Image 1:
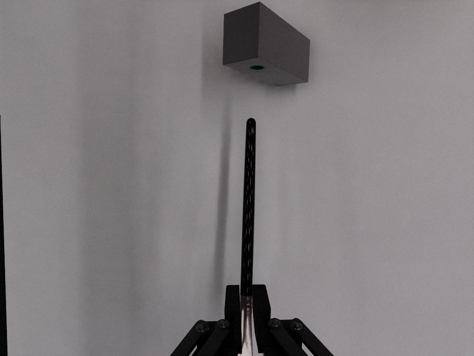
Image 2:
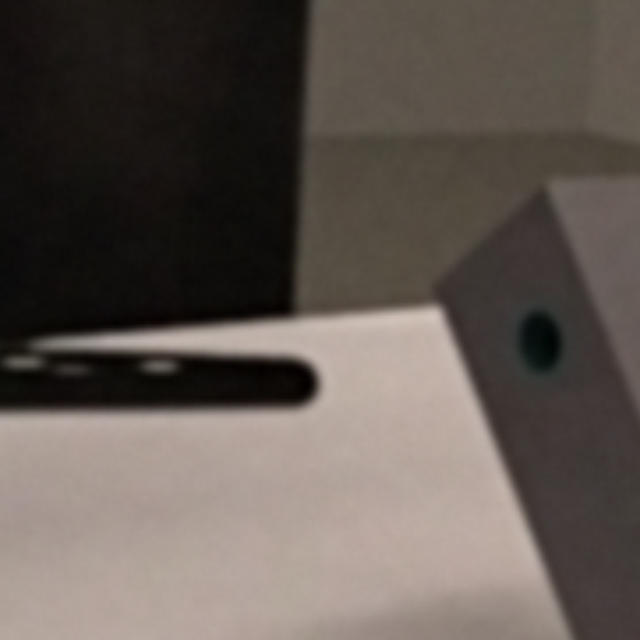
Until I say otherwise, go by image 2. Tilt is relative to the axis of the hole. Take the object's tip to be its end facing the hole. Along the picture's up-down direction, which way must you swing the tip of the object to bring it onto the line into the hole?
Upward

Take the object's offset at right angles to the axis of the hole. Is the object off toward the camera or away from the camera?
away from the camera

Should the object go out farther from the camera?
No

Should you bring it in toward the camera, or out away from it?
In toward the camera

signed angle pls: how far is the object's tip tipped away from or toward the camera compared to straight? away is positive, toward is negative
+2°

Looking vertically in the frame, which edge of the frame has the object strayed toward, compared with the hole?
The bottom edge

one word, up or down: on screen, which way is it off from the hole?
down

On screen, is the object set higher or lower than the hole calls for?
lower
